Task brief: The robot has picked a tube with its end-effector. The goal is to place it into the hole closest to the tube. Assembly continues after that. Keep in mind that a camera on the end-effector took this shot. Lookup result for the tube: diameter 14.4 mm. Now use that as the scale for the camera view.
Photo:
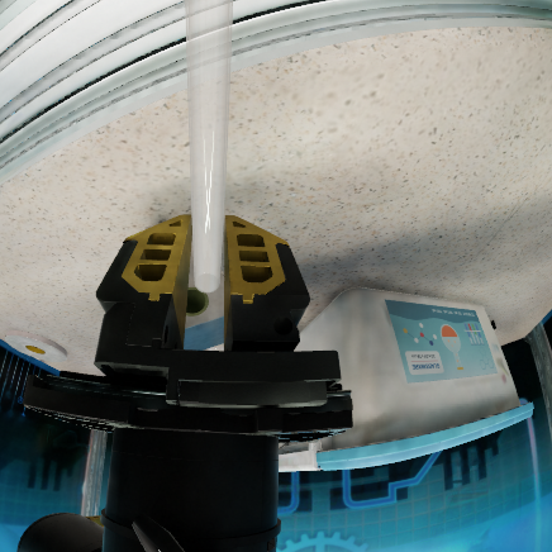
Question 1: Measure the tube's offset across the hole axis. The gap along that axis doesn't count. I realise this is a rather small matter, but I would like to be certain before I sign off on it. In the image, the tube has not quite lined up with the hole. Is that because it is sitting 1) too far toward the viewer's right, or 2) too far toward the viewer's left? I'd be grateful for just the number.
1

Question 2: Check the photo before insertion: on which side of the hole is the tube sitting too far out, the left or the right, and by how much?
The right, 9.4 mm

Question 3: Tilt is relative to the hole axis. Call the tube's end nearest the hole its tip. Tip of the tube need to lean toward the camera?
No
